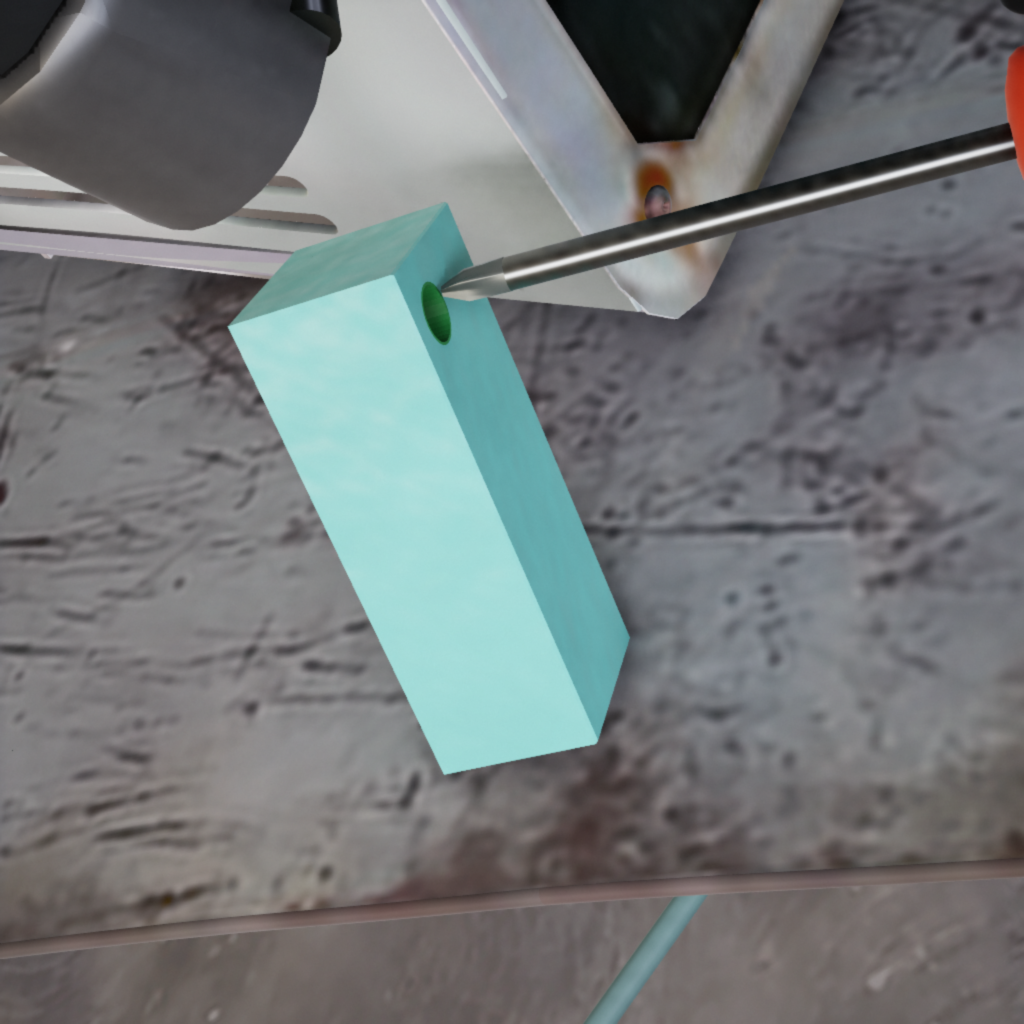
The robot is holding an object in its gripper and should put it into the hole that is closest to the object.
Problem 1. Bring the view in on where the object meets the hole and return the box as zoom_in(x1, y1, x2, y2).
zoom_in(370, 170, 550, 350)
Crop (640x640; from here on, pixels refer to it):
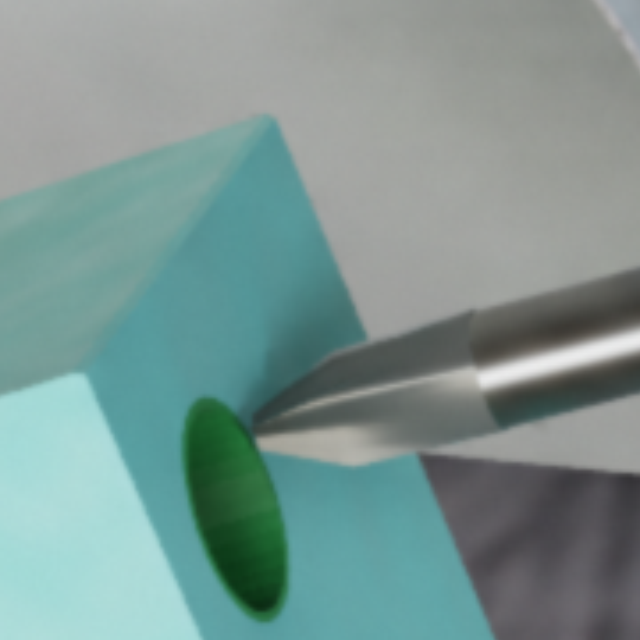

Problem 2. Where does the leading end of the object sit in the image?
x=256, y=431

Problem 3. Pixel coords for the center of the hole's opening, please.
x=236, y=509

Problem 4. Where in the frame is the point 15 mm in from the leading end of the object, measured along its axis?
x=549, y=354

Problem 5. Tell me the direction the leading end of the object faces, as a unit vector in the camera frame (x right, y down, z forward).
[-0.94, 0.22, 0.26]

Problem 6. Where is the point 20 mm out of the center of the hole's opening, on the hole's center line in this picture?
x=615, y=394

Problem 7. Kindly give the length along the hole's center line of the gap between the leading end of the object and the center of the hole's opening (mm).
1.1 mm

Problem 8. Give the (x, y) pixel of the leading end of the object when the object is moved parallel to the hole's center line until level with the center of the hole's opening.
x=235, y=438

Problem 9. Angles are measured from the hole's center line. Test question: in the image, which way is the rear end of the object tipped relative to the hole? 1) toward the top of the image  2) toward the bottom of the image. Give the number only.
2

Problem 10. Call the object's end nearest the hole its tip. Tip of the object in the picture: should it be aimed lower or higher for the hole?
lower

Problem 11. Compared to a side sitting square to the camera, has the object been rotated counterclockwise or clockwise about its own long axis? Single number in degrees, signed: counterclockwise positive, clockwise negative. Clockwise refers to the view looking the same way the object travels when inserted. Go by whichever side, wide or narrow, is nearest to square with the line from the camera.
29

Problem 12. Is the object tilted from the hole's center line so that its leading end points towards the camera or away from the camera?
Towards

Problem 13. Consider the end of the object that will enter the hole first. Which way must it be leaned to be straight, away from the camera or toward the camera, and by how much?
Away from the camera, 6°

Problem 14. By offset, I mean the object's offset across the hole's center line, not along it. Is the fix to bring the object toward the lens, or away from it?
Toward the lens, 2.6 mm.

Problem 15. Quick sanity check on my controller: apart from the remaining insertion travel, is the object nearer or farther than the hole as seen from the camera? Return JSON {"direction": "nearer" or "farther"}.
{"direction": "farther"}
